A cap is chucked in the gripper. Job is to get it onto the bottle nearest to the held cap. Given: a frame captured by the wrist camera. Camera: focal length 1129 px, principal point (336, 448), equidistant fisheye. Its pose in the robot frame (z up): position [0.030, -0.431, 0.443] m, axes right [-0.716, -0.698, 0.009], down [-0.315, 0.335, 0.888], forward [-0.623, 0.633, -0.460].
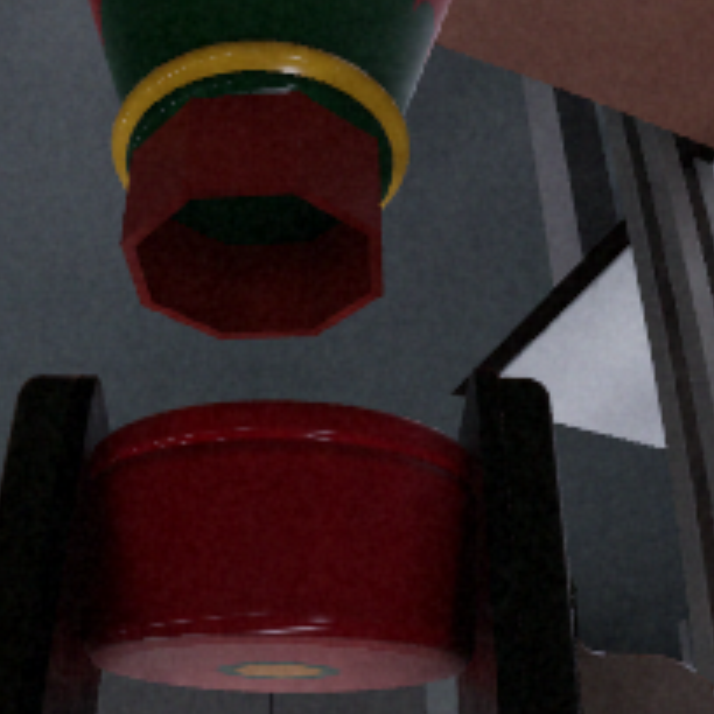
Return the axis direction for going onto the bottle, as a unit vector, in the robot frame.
[0.00, 0.00, -1.00]
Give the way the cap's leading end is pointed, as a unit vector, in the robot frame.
[0.09, -0.11, -0.99]
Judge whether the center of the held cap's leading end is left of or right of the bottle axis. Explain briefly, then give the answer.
Leading end at (282, 467), bottle at (255, 269)
Gap along the axis ≈ 28.7 mm
Pushed straight on, it lands at (286, 223)
Its miss has a component of 29.8 px right
Scale that way ≈ 9.22 px/mm
Offset = 29.8 / 9.22 = 3.2 mm
Final answer: Right
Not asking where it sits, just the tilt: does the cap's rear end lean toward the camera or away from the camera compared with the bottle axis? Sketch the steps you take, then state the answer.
If it were straight, the cap would be seen about 64° from end-on
It's seen about 72° from end-on
Its rear end leans 72 - 64 = 8° away from the camera, so its leading end points toward the camera
Final answer: Away
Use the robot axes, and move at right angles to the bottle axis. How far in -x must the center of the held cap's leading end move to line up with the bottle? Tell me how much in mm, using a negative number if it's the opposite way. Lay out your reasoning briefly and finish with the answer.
Move right ≈ -3.2 mm, along [-0.76, -0.65, 0.00]
Move away from the camera ≈ 8.4 mm, along [-0.65, 0.76, 0.00]
x: -3.2 × -0.76 + 8.4 × -0.65 = -3.0 mm
Final answer: 3.0
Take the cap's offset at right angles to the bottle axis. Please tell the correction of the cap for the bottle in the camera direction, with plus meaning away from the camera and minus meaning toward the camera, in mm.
+8.4 mm
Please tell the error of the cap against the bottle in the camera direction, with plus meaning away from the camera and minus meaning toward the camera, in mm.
-8.4 mm
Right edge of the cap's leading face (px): (474, 472)
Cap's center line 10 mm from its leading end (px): (280, 573)
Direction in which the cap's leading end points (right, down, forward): [0.00, -0.94, 0.33]
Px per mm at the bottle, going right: 9.0
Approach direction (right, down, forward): [-0.01, -0.89, 0.46]
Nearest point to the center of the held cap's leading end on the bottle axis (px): (247, 504)
